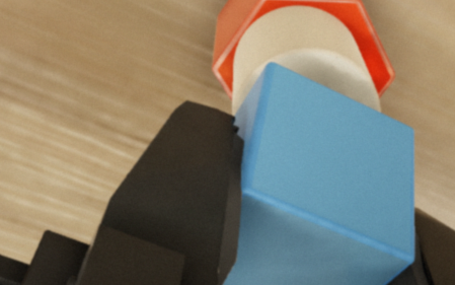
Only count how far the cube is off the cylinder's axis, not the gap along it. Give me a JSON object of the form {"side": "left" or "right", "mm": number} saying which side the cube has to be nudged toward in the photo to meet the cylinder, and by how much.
{"side": "right", "mm": 0.9}

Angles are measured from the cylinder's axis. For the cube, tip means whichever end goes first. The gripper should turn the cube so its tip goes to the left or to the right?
So the tip goes to the left.

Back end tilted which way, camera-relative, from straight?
Away from the camera.
